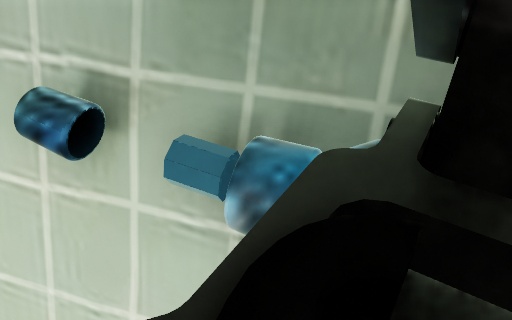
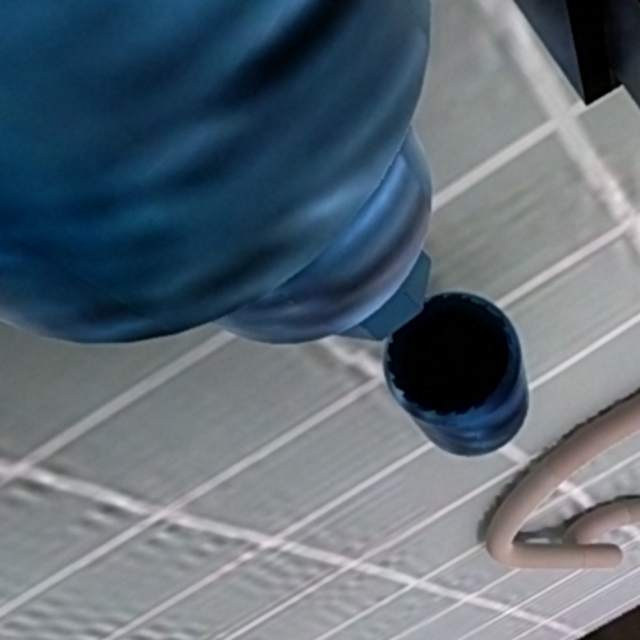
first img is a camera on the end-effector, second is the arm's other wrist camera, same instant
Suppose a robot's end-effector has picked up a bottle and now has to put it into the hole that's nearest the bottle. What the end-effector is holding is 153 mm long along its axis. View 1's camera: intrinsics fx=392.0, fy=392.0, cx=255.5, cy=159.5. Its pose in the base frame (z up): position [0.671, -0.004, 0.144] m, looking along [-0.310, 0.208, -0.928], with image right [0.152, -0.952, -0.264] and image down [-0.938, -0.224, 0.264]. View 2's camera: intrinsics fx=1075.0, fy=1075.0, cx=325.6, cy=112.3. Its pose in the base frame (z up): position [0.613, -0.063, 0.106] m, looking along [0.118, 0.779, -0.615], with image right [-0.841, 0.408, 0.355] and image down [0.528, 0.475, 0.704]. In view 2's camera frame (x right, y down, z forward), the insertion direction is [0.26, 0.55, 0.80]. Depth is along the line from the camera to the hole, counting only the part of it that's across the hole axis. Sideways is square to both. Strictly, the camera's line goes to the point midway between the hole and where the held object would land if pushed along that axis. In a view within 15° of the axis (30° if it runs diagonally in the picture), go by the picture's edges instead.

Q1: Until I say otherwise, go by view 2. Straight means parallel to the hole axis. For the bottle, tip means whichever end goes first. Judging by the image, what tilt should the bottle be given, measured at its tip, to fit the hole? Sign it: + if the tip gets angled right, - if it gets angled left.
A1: -6.5°

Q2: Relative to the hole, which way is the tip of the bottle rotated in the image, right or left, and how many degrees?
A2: Right, 6.5 degrees

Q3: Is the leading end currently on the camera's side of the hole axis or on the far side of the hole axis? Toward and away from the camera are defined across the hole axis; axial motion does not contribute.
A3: Camera's side

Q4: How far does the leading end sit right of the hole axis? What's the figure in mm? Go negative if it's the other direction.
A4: -4.5

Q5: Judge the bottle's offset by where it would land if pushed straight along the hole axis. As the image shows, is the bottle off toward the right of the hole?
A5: No

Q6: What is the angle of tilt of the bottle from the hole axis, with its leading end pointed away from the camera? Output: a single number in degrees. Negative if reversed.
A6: +4.4
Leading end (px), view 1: (177, 158)
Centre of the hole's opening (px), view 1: (86, 133)
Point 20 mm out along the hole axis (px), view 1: (143, 158)
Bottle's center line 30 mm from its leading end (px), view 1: (275, 191)
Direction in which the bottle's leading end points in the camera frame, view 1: [-0.92, -0.29, 0.27]
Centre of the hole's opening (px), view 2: (448, 353)
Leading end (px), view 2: (369, 278)
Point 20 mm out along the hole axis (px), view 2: (420, 292)
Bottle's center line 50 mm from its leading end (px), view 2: (162, 68)
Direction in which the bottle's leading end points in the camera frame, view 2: [0.33, 0.44, 0.84]
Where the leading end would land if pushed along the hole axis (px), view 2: (422, 375)
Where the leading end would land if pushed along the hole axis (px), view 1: (86, 120)

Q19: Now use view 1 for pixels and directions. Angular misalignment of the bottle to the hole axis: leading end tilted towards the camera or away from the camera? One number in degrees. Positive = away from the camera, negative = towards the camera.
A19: +6.8

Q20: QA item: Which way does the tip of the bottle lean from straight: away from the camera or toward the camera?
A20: The tip leans 6.8° away from the camera.

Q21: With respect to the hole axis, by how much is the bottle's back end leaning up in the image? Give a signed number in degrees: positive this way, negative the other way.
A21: +3.9

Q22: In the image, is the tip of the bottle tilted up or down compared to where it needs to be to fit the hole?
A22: down
